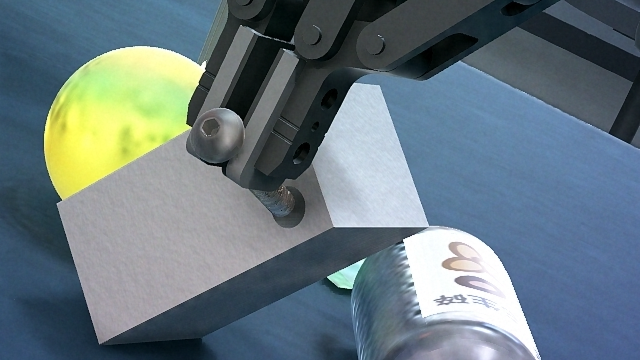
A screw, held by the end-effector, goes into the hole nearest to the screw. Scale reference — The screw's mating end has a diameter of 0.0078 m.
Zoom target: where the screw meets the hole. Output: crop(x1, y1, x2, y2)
crop(230, 150, 330, 250)
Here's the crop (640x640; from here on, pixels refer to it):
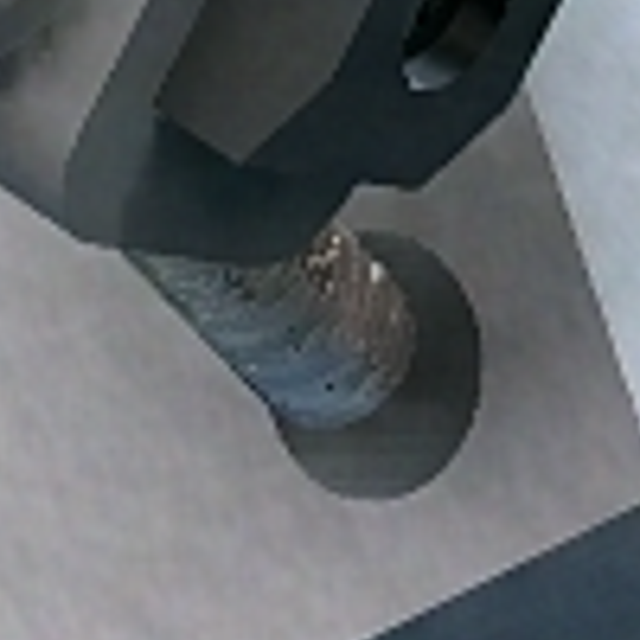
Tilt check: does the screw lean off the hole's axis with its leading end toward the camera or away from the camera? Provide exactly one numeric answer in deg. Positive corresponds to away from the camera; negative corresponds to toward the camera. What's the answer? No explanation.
14.1
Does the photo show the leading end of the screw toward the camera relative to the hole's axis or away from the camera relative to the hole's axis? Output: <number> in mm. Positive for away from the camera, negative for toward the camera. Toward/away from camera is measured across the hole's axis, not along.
0
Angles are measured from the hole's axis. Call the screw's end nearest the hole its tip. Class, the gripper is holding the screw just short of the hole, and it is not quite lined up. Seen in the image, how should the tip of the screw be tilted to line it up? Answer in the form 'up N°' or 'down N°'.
up 21.3°
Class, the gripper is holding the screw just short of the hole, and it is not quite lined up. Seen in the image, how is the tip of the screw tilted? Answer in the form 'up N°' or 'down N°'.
down 21.3°
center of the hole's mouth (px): [372, 366]
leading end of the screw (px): [338, 352]
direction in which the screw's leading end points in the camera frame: [0.33, 0.38, 0.87]
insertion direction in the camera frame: [0.57, 0.02, 0.82]
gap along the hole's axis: 2 mm
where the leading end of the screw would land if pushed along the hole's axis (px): [365, 352]
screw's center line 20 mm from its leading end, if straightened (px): [63, 348]
